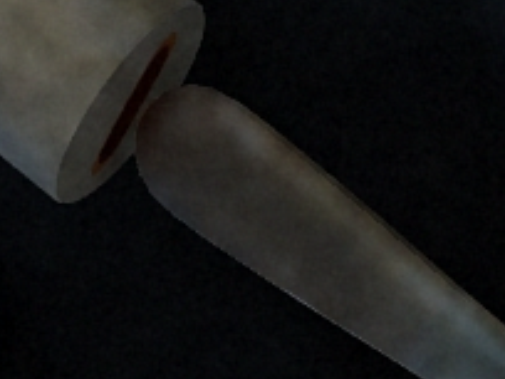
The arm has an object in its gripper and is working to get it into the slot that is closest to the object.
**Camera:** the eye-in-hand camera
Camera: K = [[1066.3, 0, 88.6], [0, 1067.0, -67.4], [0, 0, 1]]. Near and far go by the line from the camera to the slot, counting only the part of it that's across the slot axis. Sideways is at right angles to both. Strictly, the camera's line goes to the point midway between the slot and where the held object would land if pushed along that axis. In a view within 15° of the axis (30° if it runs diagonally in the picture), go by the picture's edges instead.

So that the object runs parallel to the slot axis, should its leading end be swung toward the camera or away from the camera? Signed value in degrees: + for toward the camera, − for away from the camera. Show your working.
If it were straight, the object would be seen about 75° from end-on
It's seen about 74° from end-on
Its rear end leans 75 - 74 = 1° toward the camera, so its leading end points away from the camera
So: 1
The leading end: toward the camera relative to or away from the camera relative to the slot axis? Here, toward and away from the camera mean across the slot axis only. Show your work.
Leading end at (143, 112), slot at (133, 105)
Gap along the axis ≈ 0.5 mm
Pushed straight in, it lands at (140, 110)
Its miss has a component of 9.0 px away from the camera
Scale that way ≈ 1.73 px/mm
Offset = 9.0 / 1.73 = 5.2 mm
So: away
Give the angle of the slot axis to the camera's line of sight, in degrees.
74°
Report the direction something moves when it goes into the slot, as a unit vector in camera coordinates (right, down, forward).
[-0.76, -0.52, 0.39]
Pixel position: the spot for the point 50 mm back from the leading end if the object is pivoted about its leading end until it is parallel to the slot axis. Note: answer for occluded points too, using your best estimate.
(424, 321)
